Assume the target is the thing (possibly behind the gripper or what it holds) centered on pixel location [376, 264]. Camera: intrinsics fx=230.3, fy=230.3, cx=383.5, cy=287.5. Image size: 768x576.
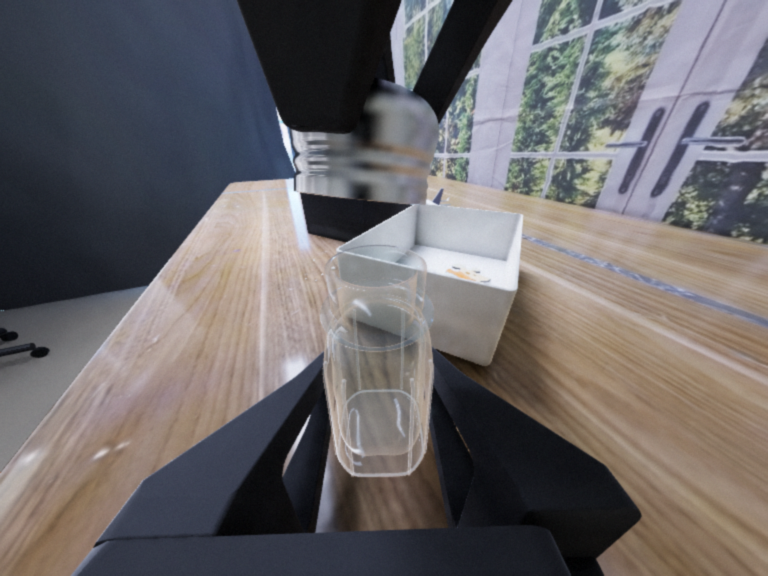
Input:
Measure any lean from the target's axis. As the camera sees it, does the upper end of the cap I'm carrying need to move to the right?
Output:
No
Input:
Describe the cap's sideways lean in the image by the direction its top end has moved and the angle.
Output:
Right, 7°
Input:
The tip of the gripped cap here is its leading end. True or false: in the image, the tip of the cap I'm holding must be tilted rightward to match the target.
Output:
True
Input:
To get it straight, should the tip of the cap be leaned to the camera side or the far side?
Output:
Lean it 11° to the far side.
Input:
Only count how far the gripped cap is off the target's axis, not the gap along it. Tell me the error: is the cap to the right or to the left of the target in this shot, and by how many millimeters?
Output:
To the left, 3 millimeters
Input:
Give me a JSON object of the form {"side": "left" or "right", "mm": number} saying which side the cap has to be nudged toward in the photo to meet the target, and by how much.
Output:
{"side": "right", "mm": 3}
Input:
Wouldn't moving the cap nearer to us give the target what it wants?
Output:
Yes
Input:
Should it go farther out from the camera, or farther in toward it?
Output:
Farther in toward the camera, 2 mm.
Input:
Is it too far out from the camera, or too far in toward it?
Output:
Too far out from the camera, 2 mm.
